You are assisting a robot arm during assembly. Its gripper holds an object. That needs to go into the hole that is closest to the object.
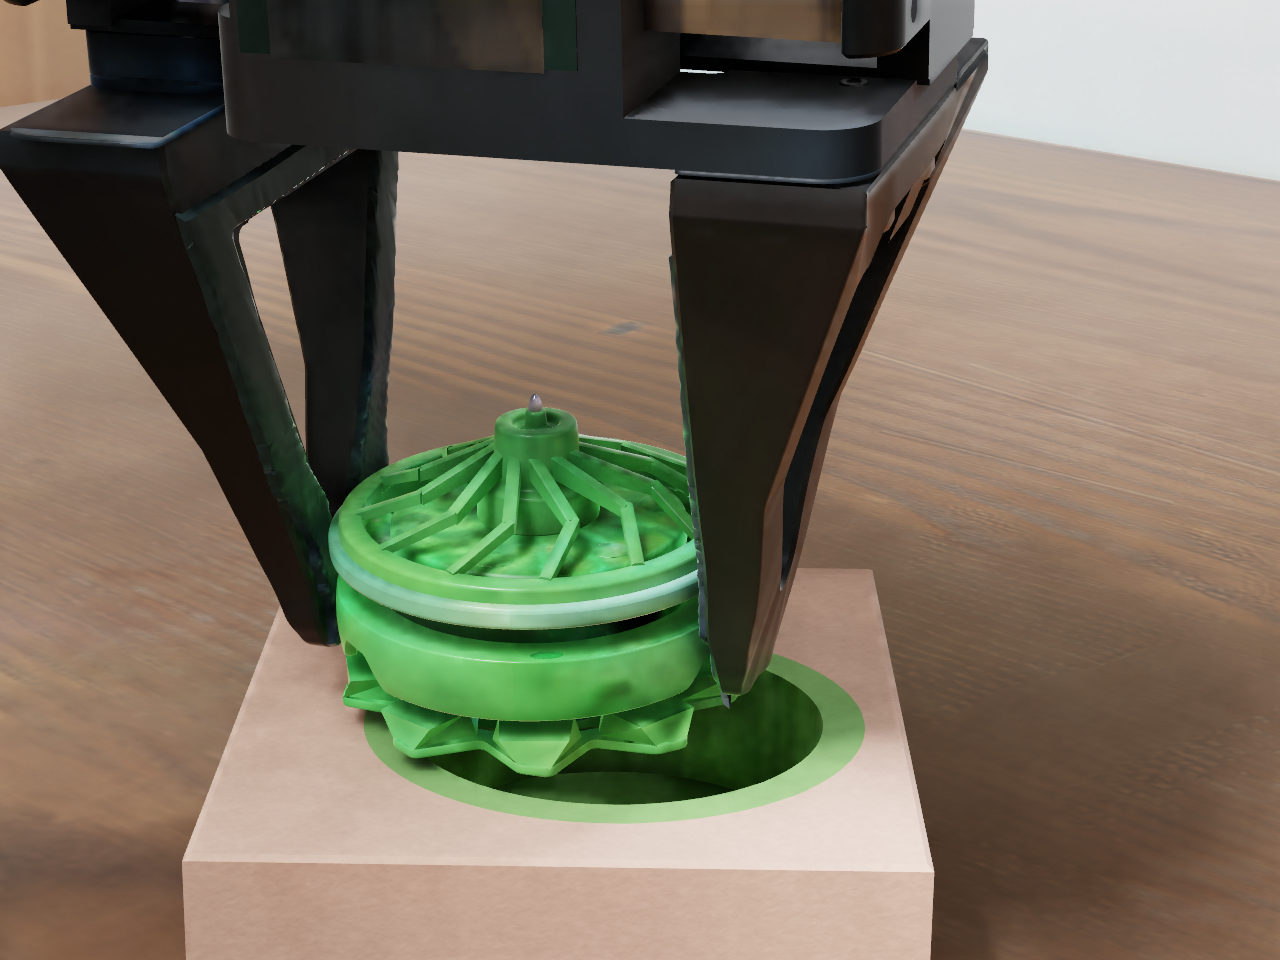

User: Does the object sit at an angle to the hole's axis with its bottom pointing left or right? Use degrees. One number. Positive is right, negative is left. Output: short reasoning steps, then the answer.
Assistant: Bottom at x=543, y=683
30 mm back along its center line: x=536, y=460
If it were straight, that would be at x=543, y=453
The difference has a component of 6.8 px left
At about 8.23 px/mm, that's 6.8 / 8.23 = 0.8 mm
Its upper end leans asin(0.8 / 30) = 2° that way, so its bottom points right
Final answer: 2

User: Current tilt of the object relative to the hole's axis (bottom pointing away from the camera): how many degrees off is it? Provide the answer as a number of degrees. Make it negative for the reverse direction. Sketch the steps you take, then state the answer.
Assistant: Bottom at x=543, y=683
30 mm back along its center line: x=536, y=460
If it were straight, that would be at x=543, y=453
The difference has a component of 6.0 px towards the camera
At about 2.44 px/mm, that's 6.0 / 2.44 = 2.5 mm
Its upper end leans asin(2.5 / 30) = 5° that way, so its bottom points away from the camera
Final answer: 5

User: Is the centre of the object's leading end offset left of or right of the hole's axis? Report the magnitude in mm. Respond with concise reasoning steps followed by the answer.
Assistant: Bottom at x=543, y=683, hole at x=613, y=718
Gap along the axis ≈ 3.7 mm
Pushed straight in, it lands at x=543, y=710
Its miss has a component of 70.7 px left
Scale that way ≈ 7.99 px/mm
Offset = 70.7 / 7.99 = 8.8 mm
Final answer: left, 8.8 mm

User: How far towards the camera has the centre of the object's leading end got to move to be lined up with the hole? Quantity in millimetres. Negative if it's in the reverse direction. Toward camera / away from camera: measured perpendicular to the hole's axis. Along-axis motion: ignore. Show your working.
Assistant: Bottom at x=543, y=683, hole at x=613, y=718
Gap along the axis ≈ 3.7 mm
Pushed straight in, it lands at x=543, y=710
Its miss has a component of 7.2 px away from the camera
Scale that way ≈ 3.06 px/mm
Offset = 7.2 / 3.06 = 2.4 mm
Final answer: 2.4
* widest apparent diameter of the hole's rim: 416 px
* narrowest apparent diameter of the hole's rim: 160 px
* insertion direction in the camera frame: [-0.01, 0.95, 0.30]
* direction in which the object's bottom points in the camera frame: [0.01, 0.92, 0.38]
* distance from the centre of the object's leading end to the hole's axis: 9.2 mm
